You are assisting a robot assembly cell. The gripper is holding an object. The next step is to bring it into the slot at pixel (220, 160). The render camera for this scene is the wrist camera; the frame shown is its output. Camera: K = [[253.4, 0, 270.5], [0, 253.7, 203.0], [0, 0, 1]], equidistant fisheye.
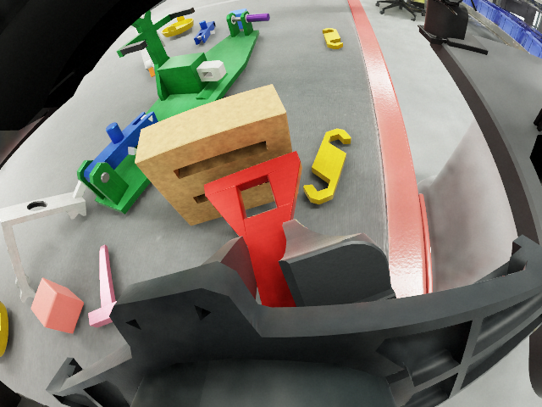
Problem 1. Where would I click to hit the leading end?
(250, 170)

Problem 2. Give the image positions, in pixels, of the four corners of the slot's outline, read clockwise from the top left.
(172, 170), (265, 140), (268, 150), (179, 179)

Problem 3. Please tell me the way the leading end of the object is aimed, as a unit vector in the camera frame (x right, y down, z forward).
[-0.25, -0.86, 0.44]

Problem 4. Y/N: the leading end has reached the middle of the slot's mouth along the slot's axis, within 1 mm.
No

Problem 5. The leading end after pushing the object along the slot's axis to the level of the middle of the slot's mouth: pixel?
(247, 158)

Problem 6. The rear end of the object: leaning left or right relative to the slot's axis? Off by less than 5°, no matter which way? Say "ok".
ok

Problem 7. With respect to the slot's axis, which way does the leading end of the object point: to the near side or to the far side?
Near side

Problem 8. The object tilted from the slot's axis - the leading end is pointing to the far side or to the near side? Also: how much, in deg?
6.7° to the near side

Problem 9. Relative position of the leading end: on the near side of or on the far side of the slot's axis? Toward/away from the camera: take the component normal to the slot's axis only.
Far side

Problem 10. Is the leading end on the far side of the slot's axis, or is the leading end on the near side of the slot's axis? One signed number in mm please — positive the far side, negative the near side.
+3.0

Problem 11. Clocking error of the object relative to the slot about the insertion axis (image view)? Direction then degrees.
CCW 5.9 deg
